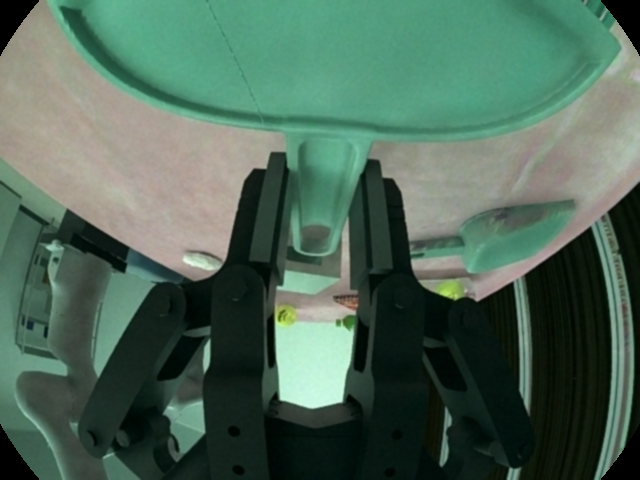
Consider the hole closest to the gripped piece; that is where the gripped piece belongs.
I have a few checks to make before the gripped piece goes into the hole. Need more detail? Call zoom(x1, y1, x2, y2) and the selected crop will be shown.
zoom(280, 160, 460, 340)
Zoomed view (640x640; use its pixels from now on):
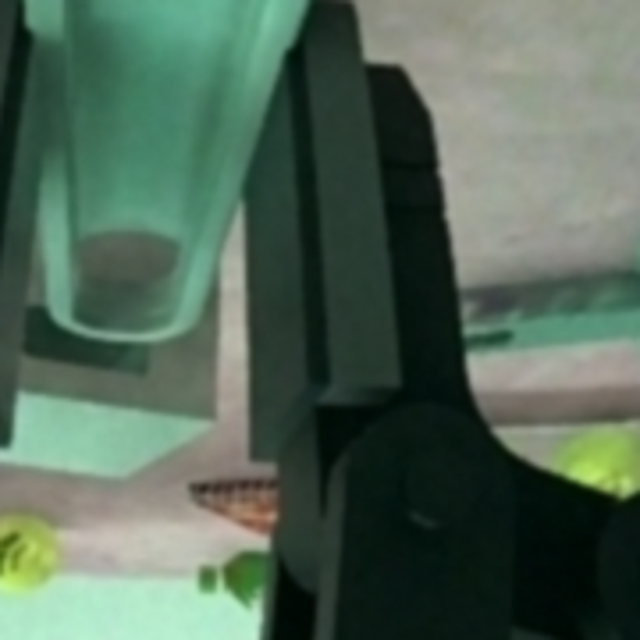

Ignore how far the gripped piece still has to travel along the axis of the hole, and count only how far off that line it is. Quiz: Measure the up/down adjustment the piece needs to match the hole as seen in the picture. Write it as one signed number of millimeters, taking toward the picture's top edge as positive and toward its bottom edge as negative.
+3.1 mm

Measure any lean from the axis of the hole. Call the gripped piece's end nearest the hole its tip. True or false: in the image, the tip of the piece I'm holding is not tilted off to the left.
True
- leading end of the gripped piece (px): (121, 316)
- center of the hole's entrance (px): (87, 340)
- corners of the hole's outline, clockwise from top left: (27, 303), (150, 325), (147, 376), (21, 355)
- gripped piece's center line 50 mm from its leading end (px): (146, 121)
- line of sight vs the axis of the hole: 25°
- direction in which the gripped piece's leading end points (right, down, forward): [-0.07, 0.42, 0.91]
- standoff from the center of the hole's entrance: 20.3 mm
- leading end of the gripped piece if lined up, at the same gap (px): (125, 297)
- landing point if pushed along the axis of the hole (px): (84, 357)
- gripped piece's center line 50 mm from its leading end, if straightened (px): (274, 148)
